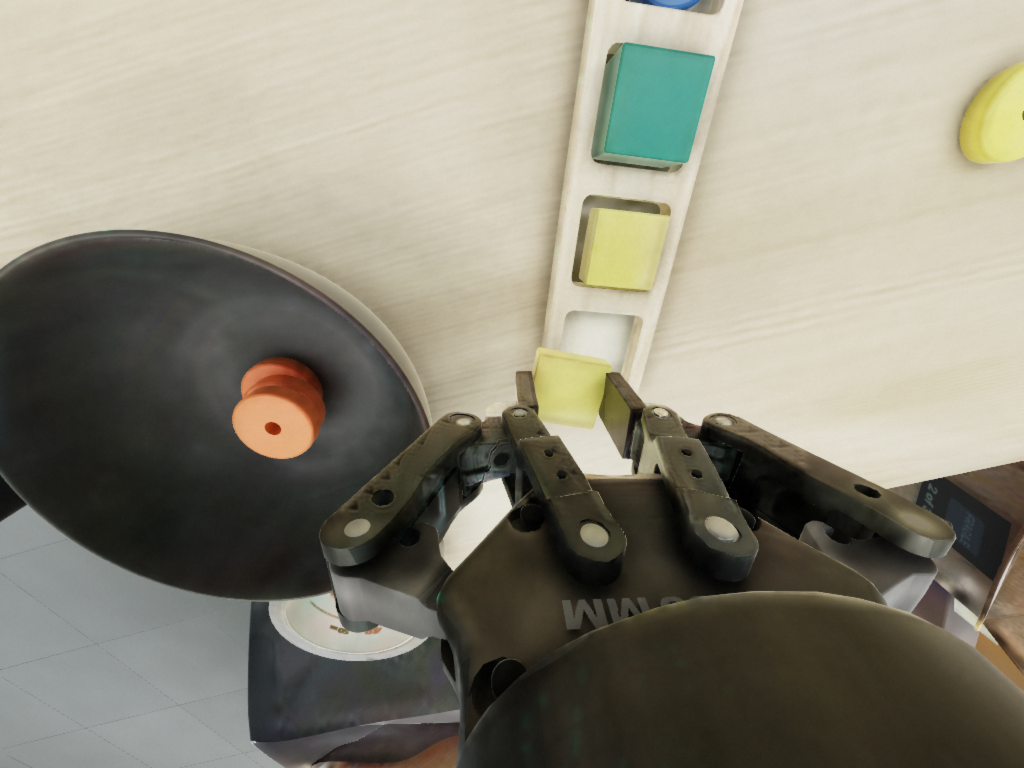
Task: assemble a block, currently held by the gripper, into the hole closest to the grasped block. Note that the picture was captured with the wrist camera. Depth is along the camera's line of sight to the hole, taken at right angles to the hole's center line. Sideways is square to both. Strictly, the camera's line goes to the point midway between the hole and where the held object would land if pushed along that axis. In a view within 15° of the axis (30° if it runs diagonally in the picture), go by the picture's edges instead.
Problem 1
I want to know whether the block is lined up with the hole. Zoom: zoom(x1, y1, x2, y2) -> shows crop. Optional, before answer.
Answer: zoom(450, 240, 700, 490)
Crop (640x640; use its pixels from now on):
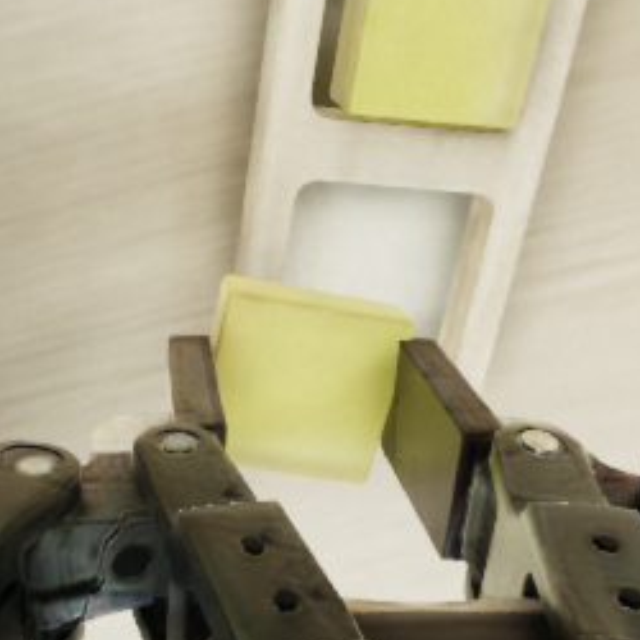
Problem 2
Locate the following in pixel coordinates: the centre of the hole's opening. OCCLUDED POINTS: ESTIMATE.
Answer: (378, 283)
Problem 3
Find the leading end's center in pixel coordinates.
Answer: (291, 369)
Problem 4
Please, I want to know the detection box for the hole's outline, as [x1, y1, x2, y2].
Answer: [267, 178, 498, 377]
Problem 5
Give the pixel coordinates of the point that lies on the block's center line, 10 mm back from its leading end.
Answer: (300, 392)
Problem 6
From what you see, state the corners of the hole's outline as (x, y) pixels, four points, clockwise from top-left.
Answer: (296, 178), (498, 195), (452, 377), (267, 365)
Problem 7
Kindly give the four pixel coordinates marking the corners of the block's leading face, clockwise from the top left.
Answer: (223, 271), (401, 303), (353, 458), (186, 432)
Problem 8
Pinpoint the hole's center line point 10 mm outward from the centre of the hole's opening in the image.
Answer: (392, 301)
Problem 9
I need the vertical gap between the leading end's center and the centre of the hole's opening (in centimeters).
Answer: 2.14
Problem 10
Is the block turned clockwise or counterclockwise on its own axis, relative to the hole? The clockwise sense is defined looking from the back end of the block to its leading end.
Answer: clockwise
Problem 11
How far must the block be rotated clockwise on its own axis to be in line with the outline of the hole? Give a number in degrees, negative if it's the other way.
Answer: -6
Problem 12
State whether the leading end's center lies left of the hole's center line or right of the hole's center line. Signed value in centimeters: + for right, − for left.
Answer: -2.22
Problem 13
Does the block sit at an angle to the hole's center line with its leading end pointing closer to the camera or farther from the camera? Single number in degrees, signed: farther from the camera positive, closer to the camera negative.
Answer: 2
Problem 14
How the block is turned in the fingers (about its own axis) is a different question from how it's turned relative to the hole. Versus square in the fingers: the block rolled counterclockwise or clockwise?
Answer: clockwise
